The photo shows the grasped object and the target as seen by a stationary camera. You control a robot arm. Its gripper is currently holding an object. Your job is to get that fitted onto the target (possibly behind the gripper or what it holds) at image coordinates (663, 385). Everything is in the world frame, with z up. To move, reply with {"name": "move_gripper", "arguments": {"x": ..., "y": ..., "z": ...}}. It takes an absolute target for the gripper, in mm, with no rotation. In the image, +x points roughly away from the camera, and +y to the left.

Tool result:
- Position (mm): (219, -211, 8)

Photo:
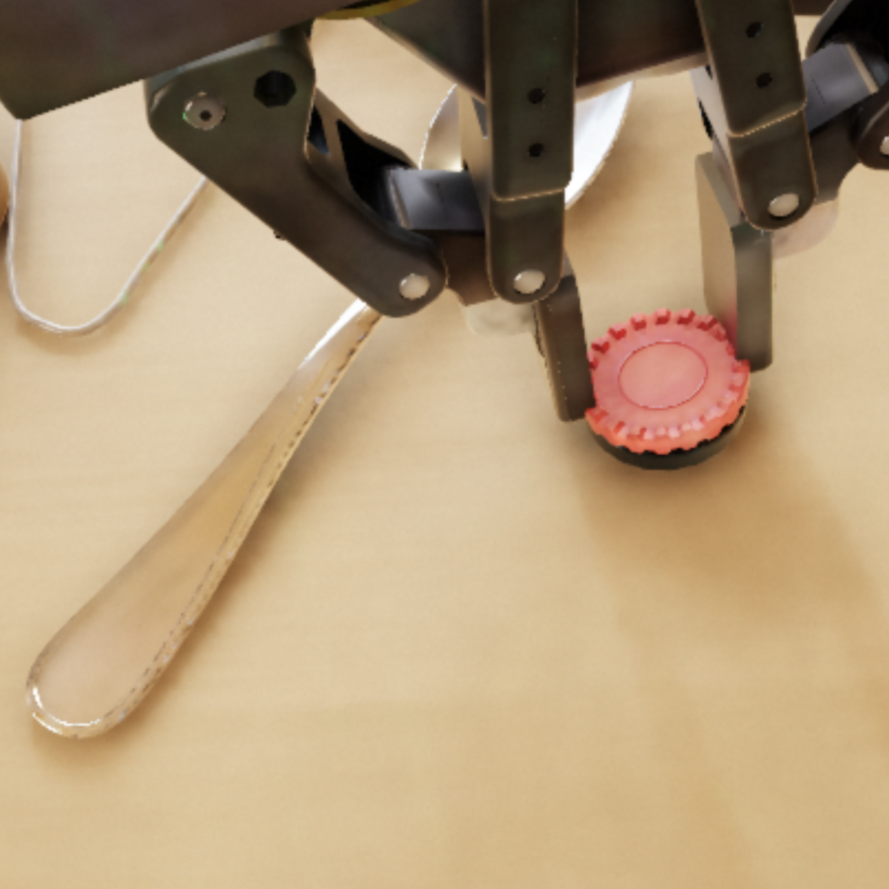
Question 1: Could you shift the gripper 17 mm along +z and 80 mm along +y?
{"name": "move_gripper", "arguments": {"x": 219, "y": -131, "z": 25}}

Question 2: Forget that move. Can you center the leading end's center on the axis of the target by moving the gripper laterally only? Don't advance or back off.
{"name": "move_gripper", "arguments": {"x": 222, "y": -211, "z": 8}}
